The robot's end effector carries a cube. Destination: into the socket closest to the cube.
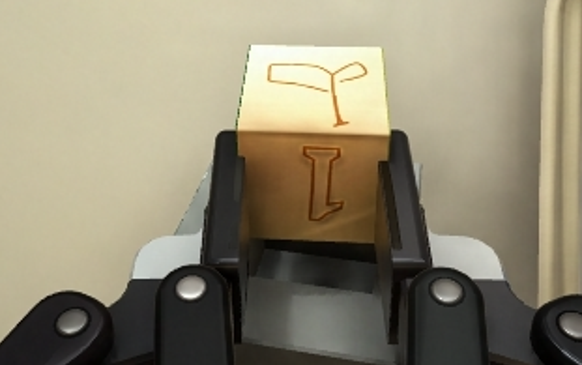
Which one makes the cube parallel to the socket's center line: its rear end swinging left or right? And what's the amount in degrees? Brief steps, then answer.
Leading end at [314, 191]
20 mm back along its center line: [314, 122]
If it were straight, that would be at [314, 114]
The difference has a component of 0.0 px left
At about 4.65 px/mm, that's 0.0 / 4.65 = 0.0 mm
Its rear end leans asin(0.0 / 20) = 0° that way
Answer: 0°
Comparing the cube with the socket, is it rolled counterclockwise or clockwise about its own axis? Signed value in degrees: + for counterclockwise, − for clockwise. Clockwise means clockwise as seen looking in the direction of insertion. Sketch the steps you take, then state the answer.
Across its leading end, its midline runs from [248, 189] to [380, 194]
Matched to the socket, that would run from [250, 182] to [380, 200]
So it's rolled about 8° counterclockwise
Answer: 8
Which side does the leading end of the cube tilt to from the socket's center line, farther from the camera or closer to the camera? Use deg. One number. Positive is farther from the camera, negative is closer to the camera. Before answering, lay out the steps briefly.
Leading end at [314, 191]
20 mm back along its center line: [314, 122]
If it were straight, that would be at [314, 114]
The difference has a component of 7.0 px closer to the camera
At about 2.37 px/mm, that's 7.0 / 2.37 = 3.0 mm
Its rear end leans asin(3.0 / 20) = 9° that way, so its leading end points farther from the camera
Answer: 9
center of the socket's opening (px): [312, 237]
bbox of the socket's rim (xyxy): [231, 191, 385, 294]
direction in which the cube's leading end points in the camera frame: [0.04, 0.87, 0.50]
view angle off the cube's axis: 46°
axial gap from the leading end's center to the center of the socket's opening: 12.9 mm
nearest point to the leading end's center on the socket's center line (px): [312, 191]
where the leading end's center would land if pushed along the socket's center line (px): [314, 238]
